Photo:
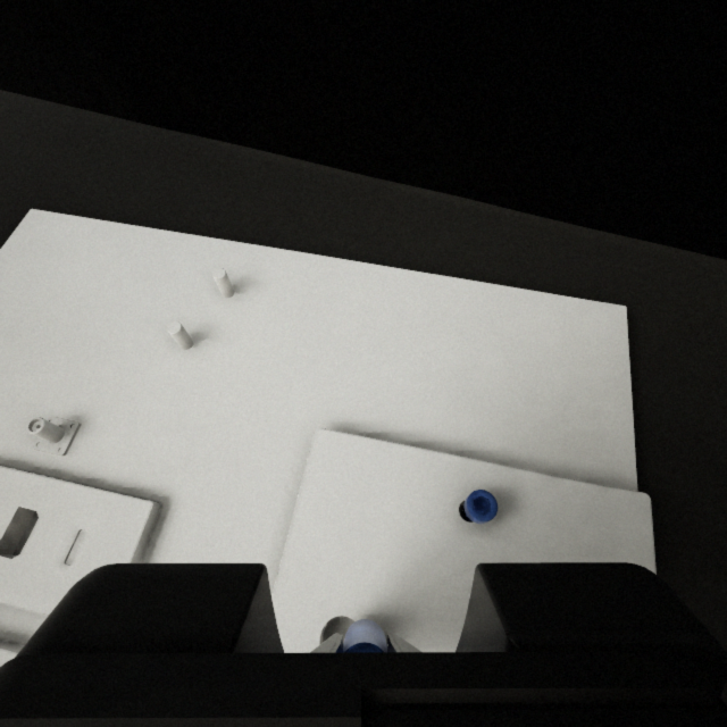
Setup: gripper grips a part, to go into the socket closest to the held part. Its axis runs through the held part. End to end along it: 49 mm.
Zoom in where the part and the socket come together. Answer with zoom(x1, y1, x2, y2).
zoom(320, 560, 470, 710)
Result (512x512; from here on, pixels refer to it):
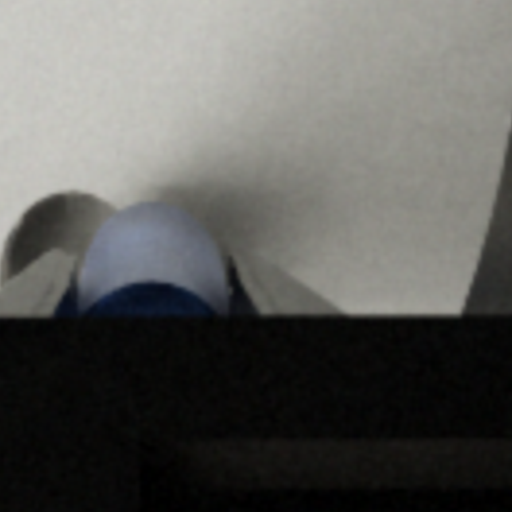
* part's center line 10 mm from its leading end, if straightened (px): (153, 293)
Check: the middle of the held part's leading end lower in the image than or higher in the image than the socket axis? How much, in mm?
0.1 mm lower
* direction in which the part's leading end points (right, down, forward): [0.01, 0.40, 0.92]
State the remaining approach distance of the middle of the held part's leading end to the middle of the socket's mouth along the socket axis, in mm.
Hard to tell when looking along the axis: about 0 to 20 mm. A look from the side would help.
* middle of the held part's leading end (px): (154, 282)
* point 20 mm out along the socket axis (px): (60, 299)
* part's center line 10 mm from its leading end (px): (154, 299)
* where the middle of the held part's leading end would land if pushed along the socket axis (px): (154, 278)
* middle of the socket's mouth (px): (71, 277)
